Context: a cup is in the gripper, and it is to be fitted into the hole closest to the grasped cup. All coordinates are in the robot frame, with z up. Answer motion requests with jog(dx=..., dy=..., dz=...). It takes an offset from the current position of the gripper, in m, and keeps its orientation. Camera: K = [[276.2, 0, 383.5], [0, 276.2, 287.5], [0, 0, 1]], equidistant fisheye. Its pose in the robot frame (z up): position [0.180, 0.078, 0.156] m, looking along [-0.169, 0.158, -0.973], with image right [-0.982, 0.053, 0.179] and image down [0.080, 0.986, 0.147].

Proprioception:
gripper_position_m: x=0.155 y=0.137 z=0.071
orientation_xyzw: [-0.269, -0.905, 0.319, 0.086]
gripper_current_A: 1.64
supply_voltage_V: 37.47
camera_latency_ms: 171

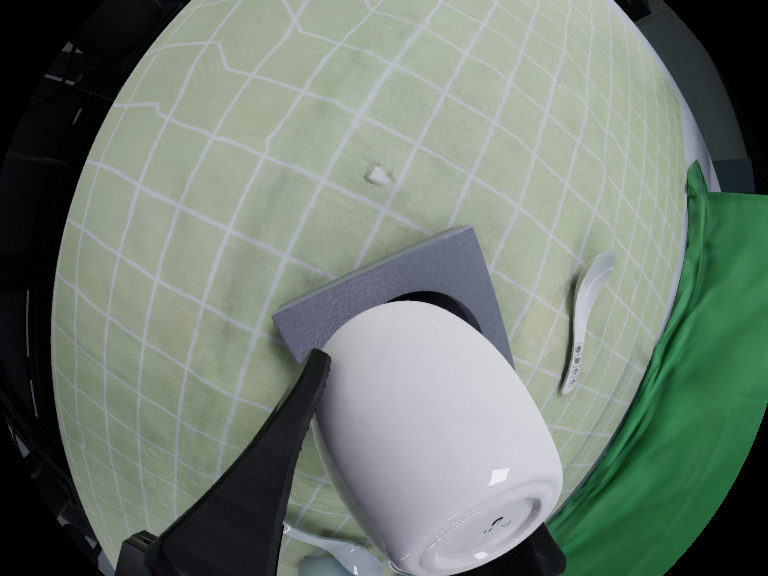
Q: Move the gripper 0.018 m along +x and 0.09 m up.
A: jog(dx=0.018, dy=0.000, dz=0.090)
